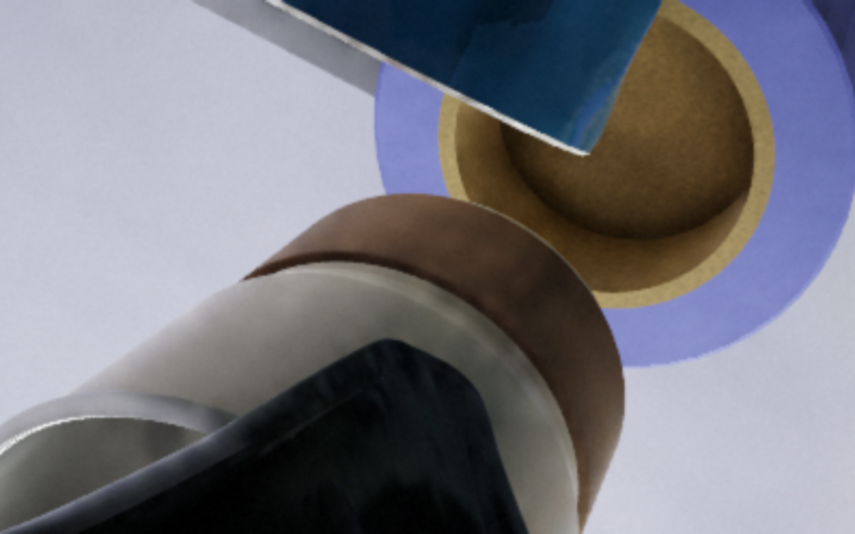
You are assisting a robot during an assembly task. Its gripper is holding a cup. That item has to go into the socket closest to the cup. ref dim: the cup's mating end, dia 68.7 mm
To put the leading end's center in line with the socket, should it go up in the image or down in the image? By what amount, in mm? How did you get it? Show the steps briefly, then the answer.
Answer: Leading end at (446, 360), socket at (597, 155)
Gap along the axis ≈ 86.1 mm
Pushed straight in, it lands at (572, 187)
Its miss has a component of 35.5 px down in the image
Scale that way ≈ 3.99 px/mm
Offset = 35.5 / 3.99 = 8.9 mm
So: 8.9 mm up
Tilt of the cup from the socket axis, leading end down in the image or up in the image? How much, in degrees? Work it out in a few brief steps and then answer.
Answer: Leading end at (446, 360)
10 mm back along its center line: (426, 386)
If it were straight, that would be at (425, 387)
The difference has a component of 1.4 px up in the image
At about 4.88 px/mm, that's 1.4 / 4.88 = 0.3 mm
Its tail end leans asin(0.3 / 10) = 2° that way, so its leading end points down in the image
So: 2° down
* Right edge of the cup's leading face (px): (621, 396)
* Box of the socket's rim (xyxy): [455, 2, 754, 292]
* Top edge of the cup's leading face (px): (451, 194)
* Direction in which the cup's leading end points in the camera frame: [0.38, -0.44, 0.81]
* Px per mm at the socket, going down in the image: 4.1
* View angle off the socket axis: 24°
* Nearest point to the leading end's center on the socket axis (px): (476, 322)
